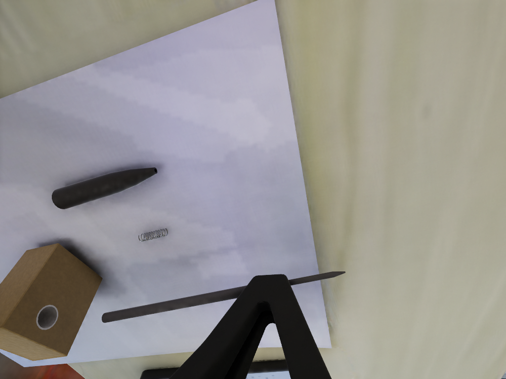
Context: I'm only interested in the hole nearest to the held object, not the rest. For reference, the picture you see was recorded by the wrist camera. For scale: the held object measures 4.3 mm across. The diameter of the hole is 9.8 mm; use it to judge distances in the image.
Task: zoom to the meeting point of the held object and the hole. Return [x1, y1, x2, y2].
[0, 179, 200, 379]
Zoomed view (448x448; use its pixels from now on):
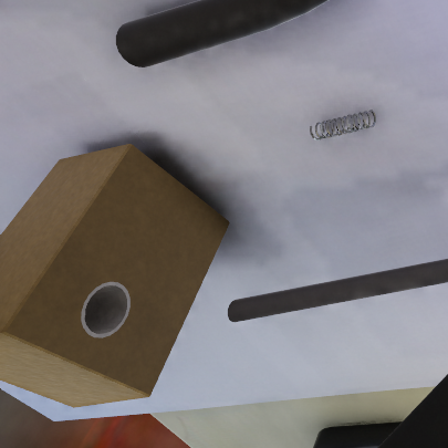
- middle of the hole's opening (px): [106, 309]
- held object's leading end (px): [235, 310]
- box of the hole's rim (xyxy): [84, 285, 127, 334]
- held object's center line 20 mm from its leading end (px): [320, 294]
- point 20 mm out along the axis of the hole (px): [183, 296]
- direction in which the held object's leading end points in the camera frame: [-0.96, 0.24, 0.14]
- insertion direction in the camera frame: [-0.96, 0.22, 0.16]

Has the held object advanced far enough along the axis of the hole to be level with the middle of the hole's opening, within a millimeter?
no
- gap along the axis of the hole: 33.8 mm
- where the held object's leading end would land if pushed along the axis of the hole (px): [101, 332]
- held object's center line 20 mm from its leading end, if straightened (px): [320, 296]
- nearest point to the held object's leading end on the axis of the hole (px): [238, 286]

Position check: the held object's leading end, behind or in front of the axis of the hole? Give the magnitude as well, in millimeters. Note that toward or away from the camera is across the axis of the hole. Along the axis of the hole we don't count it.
0.6 mm in front

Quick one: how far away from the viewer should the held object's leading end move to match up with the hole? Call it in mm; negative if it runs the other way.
+0.6

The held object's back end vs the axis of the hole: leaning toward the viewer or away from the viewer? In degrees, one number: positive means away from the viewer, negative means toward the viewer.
0
